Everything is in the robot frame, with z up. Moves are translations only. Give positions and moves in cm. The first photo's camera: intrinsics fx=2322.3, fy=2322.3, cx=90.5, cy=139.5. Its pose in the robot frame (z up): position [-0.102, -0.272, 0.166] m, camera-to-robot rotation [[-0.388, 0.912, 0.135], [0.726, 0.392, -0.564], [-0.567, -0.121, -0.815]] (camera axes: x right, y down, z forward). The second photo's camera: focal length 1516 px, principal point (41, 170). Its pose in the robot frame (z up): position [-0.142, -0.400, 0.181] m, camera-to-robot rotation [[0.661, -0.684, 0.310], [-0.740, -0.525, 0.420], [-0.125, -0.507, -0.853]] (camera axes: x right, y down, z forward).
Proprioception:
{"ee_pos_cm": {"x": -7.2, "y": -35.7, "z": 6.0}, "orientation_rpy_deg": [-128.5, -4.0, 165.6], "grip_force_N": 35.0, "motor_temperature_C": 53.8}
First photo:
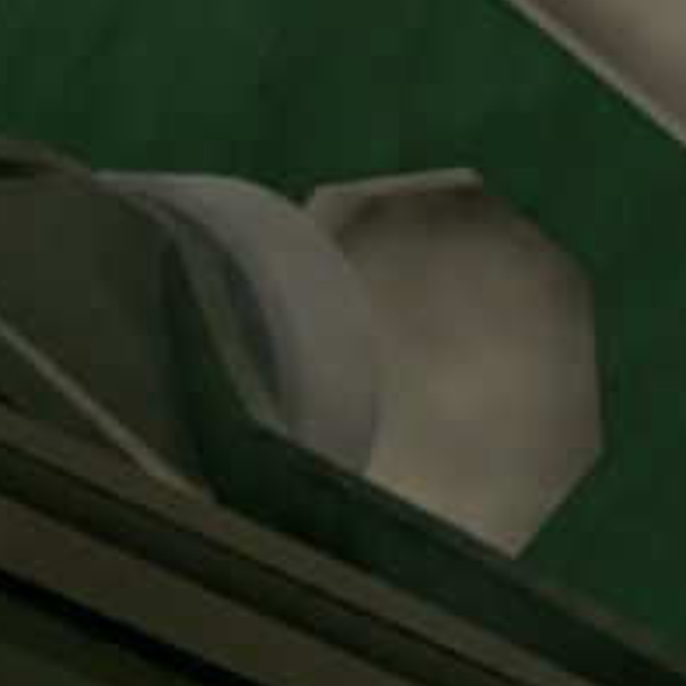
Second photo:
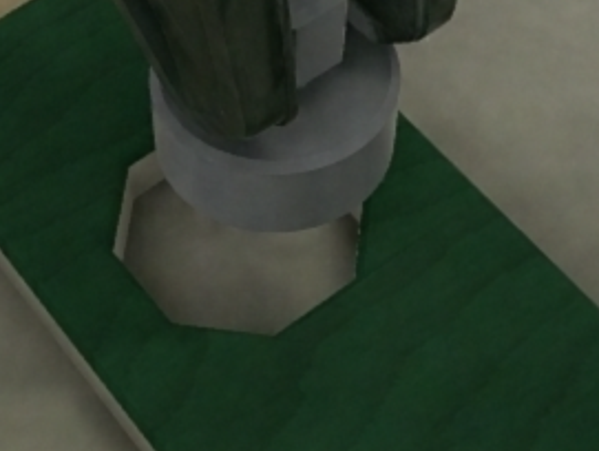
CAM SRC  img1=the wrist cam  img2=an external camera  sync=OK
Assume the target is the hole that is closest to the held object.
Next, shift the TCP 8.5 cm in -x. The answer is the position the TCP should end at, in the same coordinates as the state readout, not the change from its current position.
{"x": -15.7, "y": -35.7, "z": 6.0}
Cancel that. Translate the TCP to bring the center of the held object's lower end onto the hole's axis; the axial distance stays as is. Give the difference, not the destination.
{"x": -0.2, "y": 0.3, "z": 0.0}
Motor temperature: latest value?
53.8 C
